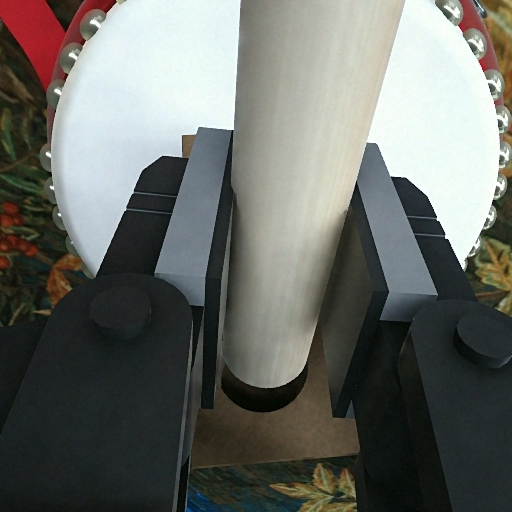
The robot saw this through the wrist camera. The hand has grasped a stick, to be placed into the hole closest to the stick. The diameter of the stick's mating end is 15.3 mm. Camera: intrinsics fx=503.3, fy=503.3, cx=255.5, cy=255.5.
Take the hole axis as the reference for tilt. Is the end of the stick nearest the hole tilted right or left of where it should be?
left
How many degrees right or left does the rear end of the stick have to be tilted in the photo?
4° left.
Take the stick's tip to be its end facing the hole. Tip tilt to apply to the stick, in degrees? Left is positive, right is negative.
-4°
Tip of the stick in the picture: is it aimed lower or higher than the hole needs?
lower
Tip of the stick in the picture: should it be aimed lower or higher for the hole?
higher
